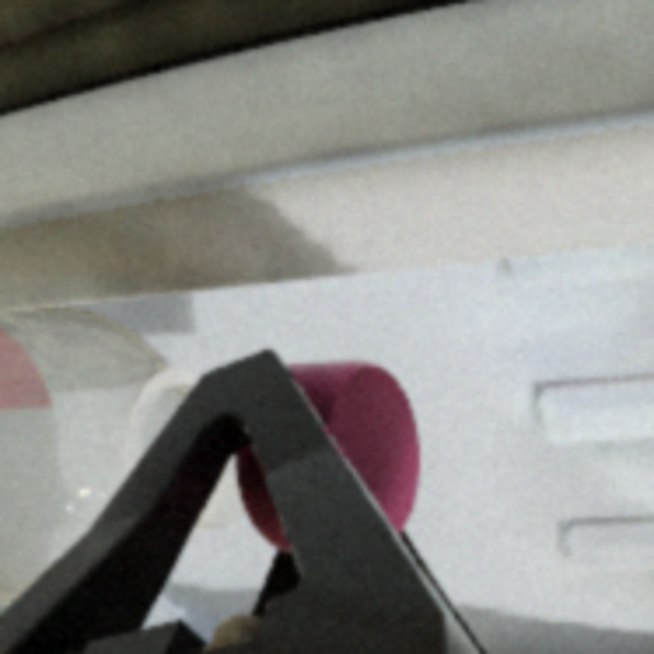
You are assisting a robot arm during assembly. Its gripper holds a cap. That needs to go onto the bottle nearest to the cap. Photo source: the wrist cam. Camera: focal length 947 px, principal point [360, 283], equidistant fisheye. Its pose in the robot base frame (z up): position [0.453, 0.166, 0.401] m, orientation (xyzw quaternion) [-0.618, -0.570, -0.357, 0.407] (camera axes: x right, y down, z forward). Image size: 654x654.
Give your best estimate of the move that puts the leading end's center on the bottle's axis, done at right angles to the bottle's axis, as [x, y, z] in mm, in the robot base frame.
[-0.1, 2.1, 0.0]
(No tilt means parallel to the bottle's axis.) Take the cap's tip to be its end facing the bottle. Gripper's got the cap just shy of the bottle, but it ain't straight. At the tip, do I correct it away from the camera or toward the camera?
Toward
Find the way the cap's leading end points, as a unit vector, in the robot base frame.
[0.02, 0.11, -0.99]
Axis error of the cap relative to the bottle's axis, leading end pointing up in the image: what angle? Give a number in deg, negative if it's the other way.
0
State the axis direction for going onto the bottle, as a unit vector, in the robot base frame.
[0.00, 0.00, -1.00]
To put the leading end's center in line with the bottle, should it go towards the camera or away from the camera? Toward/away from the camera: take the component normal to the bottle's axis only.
away
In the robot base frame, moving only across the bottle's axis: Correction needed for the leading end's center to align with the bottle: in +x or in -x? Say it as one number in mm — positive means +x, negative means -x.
-0.1
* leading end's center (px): [292, 458]
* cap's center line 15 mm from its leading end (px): [371, 457]
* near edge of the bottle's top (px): [178, 456]
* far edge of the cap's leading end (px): [343, 457]
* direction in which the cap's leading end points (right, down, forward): [-0.85, 0.11, 0.51]
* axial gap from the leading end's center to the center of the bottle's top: 15.3 mm
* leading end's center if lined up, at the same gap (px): [298, 455]
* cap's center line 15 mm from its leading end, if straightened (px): [376, 457]
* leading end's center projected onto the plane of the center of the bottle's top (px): [215, 459]
